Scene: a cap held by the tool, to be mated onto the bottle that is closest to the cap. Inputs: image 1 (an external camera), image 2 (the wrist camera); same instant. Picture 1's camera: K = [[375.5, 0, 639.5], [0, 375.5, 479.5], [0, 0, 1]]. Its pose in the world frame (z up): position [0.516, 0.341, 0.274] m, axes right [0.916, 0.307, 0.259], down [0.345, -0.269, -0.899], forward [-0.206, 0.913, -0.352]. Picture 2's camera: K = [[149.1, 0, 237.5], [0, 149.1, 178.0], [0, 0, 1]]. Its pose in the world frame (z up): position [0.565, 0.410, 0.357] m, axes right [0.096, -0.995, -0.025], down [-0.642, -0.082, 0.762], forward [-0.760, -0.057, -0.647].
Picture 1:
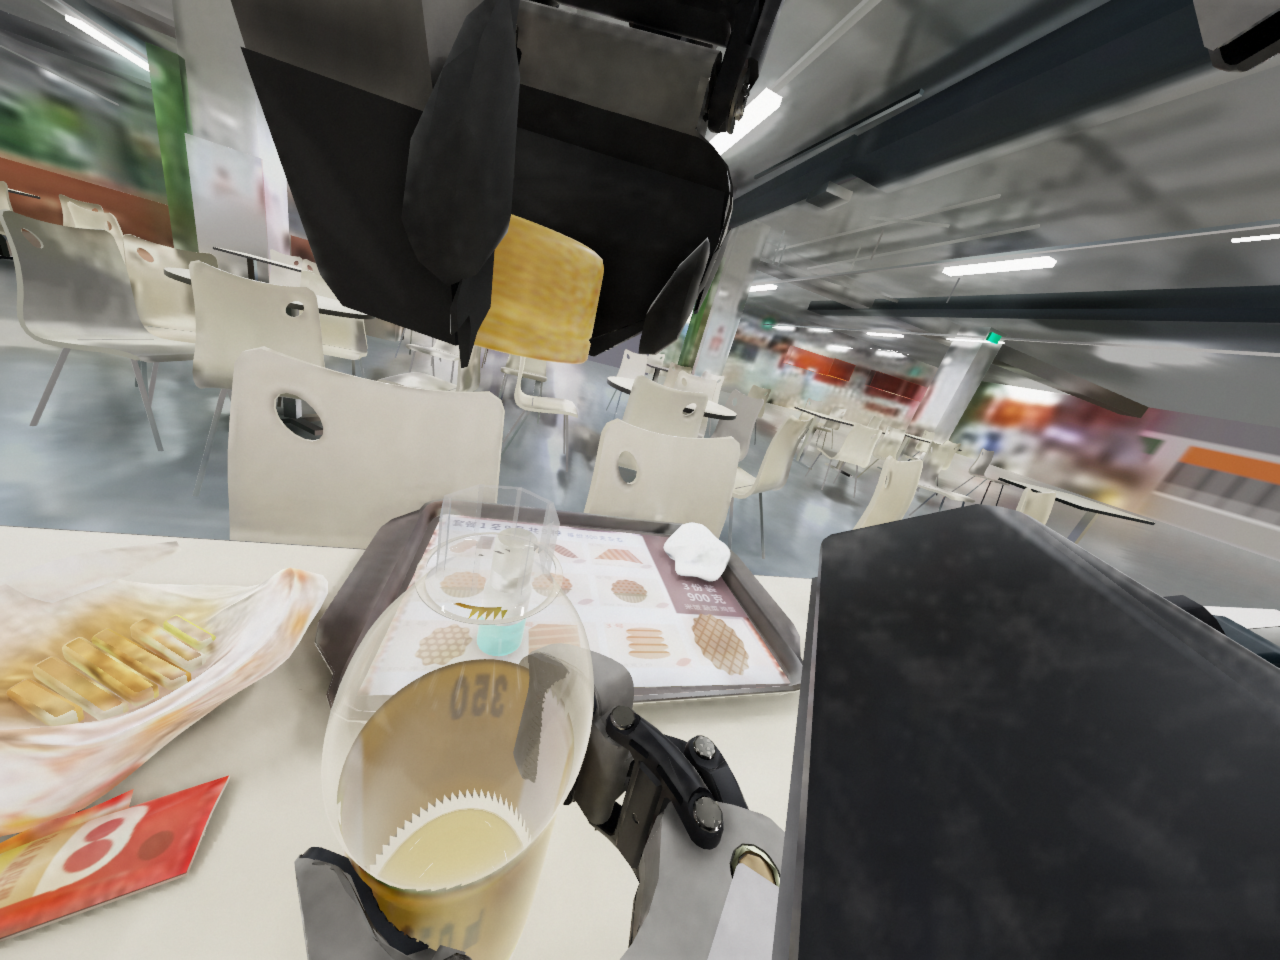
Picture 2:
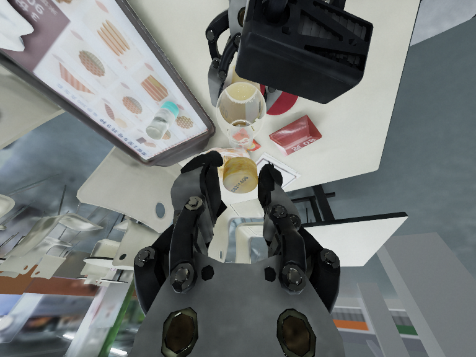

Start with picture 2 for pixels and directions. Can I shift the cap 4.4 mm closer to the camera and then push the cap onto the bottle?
Yes. It's already straight, so go ahead.
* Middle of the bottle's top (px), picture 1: (503, 509)
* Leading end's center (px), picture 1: (505, 340)
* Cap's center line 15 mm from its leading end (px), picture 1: (517, 245)
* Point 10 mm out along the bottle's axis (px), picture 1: (509, 464)
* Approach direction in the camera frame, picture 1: [-0.26, 0.90, 0.35]
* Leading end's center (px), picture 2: (240, 168)
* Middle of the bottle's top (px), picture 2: (241, 142)
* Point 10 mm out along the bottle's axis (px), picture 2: (240, 148)
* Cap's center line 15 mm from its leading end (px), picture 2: (240, 182)
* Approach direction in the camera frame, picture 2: [0.03, -0.76, 0.65]
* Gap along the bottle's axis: 32.5 mm
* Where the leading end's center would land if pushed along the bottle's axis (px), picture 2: (240, 145)
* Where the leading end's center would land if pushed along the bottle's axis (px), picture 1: (484, 502)
